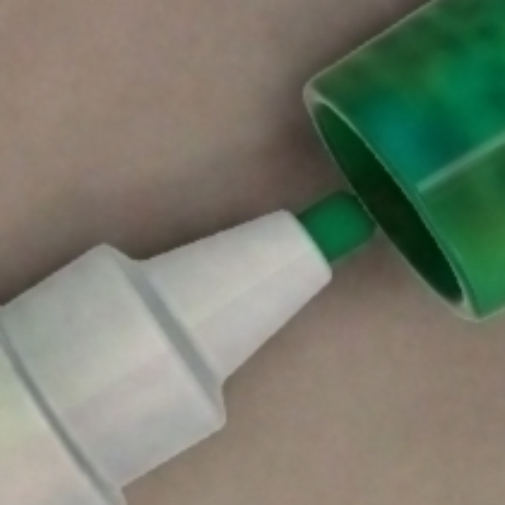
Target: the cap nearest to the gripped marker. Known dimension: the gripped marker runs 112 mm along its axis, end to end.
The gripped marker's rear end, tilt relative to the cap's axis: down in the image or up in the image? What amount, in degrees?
1° down
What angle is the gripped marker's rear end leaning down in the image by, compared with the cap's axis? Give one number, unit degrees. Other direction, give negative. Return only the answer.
1
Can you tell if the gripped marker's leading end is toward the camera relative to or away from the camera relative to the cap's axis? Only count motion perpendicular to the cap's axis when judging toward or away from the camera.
away
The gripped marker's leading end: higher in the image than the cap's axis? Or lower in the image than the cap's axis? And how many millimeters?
0 mm
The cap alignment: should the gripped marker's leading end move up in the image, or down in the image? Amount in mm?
0 mm
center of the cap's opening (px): (384, 202)
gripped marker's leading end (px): (362, 209)
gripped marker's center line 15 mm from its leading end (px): (147, 342)
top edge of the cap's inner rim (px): (314, 104)
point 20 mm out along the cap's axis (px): (91, 379)
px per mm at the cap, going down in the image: 17.3
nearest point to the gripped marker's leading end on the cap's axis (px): (369, 211)
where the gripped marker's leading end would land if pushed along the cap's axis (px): (376, 201)
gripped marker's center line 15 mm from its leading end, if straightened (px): (145, 340)
